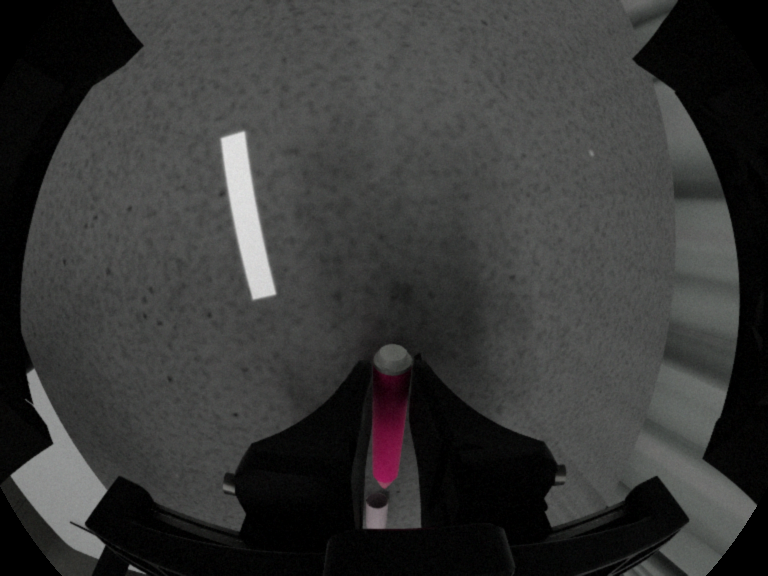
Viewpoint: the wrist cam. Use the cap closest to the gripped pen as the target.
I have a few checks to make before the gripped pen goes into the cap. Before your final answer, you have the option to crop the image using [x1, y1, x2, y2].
[360, 440, 460, 540]
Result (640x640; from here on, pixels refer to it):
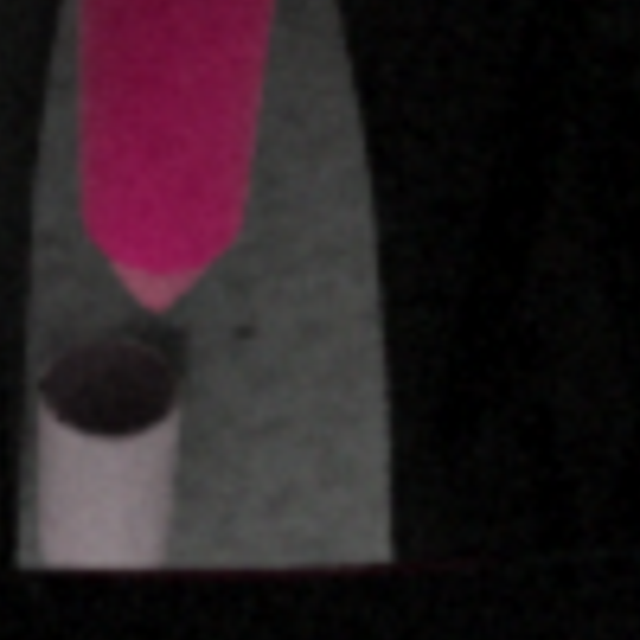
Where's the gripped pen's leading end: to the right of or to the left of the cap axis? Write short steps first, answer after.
Leading end at [155, 300], cap at [110, 387]
Gap along the axis ≈ 23.1 mm
Pushed straight in, it lands at [148, 422]
Its miss has a component of 39.4 px right
Scale that way ≈ 8.98 px/mm
Offset = 39.4 / 8.98 = 4.4 mm
=> right
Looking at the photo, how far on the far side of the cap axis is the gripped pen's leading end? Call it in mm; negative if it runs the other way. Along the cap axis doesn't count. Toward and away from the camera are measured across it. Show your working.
Leading end at [155, 300], cap at [110, 387]
Gap along the axis ≈ 23.1 mm
Pushed straight in, it lands at [148, 422]
Its miss has a component of 33.2 px to the near side
Scale that way ≈ 6.6 px/mm
Offset = 33.2 / 6.6 = 5.0 mm
=> -5.0
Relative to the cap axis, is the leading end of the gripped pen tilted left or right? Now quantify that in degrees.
0°
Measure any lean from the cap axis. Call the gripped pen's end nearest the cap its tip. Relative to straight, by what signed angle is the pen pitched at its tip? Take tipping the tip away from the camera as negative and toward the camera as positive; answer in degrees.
-15°
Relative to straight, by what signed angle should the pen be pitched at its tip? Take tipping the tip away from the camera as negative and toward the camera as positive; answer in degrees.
+15°
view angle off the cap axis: 37°
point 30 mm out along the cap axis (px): [117, 223]
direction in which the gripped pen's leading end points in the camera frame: [-0.03, 0.89, 0.45]
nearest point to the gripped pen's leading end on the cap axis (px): [115, 264]
